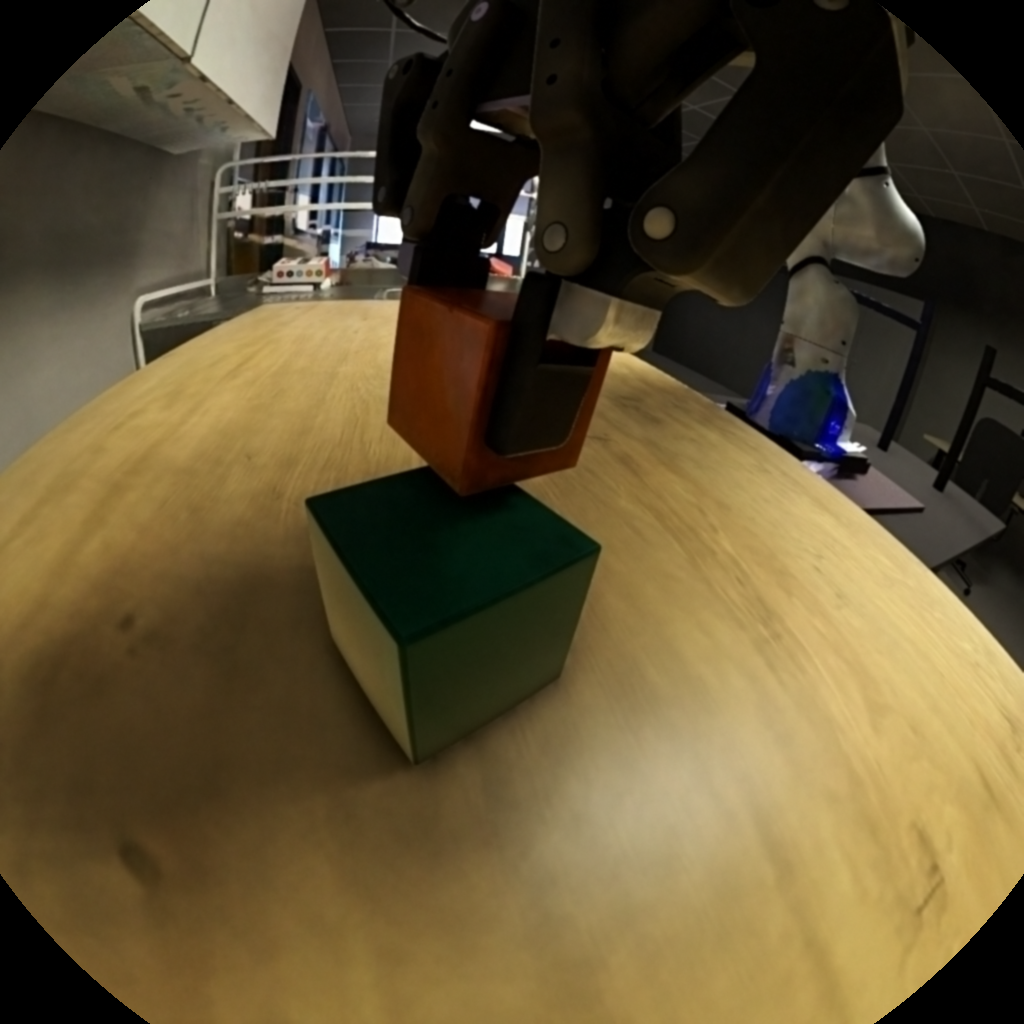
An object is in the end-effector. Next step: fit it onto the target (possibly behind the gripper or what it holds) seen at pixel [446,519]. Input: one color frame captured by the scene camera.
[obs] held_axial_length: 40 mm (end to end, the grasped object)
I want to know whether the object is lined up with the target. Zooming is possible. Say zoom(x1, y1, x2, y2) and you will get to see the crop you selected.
zoom(120, 180, 640, 700)
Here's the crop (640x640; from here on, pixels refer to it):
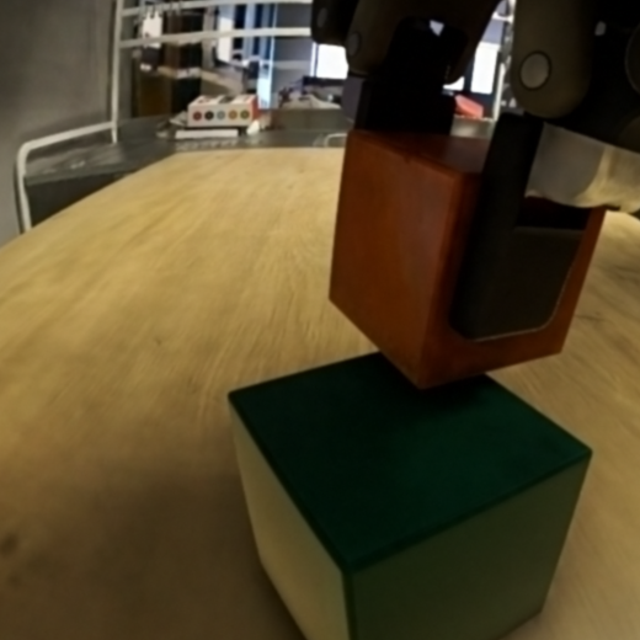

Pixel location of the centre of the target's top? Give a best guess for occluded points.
[401, 418]

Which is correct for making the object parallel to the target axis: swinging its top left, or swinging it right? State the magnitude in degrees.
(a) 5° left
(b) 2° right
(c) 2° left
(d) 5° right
a

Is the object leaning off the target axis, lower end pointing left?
yes

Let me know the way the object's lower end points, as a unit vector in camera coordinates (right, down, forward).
[-0.21, 0.80, 0.57]

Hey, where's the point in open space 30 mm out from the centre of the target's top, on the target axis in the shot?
[412, 254]

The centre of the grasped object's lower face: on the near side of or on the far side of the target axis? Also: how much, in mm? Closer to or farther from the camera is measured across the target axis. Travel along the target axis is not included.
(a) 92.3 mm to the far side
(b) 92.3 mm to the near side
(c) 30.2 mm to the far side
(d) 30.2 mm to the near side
c

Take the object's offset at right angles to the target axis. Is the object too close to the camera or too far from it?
Too far

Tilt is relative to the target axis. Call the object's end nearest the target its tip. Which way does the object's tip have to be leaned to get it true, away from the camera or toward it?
Toward

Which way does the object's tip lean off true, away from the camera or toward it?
Away

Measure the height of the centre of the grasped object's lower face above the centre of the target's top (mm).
4.7 mm

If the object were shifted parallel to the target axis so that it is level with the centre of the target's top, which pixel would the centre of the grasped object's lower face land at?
[441, 345]

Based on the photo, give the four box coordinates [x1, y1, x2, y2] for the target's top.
[224, 335, 598, 571]

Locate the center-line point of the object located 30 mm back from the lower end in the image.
[470, 196]

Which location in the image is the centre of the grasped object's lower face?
[442, 326]

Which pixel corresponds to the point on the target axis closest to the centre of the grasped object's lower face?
[402, 395]

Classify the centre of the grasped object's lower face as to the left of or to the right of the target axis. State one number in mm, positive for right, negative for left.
6.7

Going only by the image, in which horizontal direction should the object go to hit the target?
Leftward

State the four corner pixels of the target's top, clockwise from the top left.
[224, 389], [434, 335], [598, 448], [344, 571]

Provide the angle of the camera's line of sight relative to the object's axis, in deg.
63°

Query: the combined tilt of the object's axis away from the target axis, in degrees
5°
